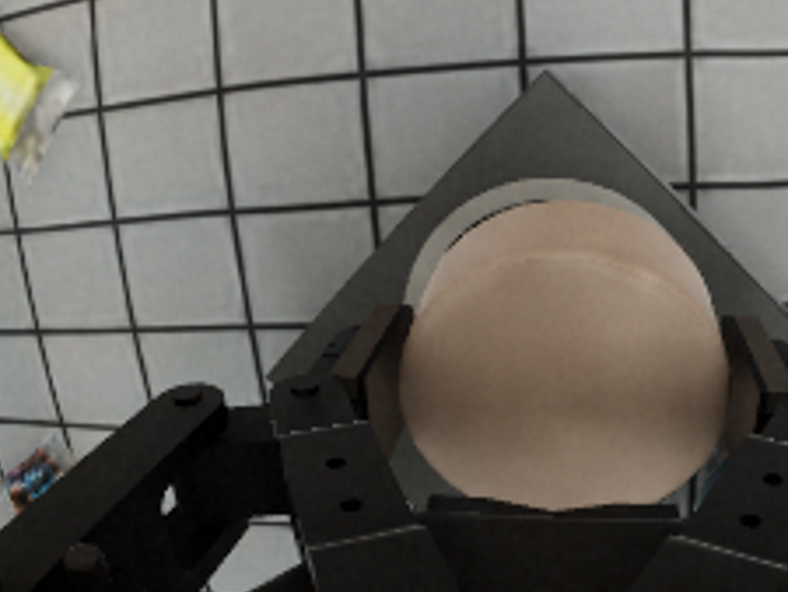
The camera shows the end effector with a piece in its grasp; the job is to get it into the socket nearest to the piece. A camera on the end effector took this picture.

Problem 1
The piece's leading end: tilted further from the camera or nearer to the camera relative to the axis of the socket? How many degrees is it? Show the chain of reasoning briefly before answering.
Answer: If it were straight, the piece would be seen about 21° from end-on
It's seen about 31° from end-on
Its back end leans 31 - 21 = 10° further from the camera, so its leading end points nearer to the camera
=> nearer, 10°
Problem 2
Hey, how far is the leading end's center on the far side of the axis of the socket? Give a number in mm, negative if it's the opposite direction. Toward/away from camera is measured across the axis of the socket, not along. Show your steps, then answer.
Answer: Leading end at [566, 337], socket at [550, 327]
Gap along the axis ≈ 31.0 mm
Pushed straight in, it lands at [569, 295]
Its miss has a component of 33.8 px nearer to the camera
Scale that way ≈ 3.71 px/mm
Offset = 33.8 / 3.71 = 9.1 mm
=> -9.1
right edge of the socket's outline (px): [678, 337]
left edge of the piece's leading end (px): [420, 325]
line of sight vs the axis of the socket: 20°
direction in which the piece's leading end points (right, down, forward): [0.00, -0.45, 0.89]
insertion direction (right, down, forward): [-0.01, -0.27, 0.96]
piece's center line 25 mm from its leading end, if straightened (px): [564, 384]
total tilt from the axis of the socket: 11°
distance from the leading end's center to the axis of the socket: 9.9 mm
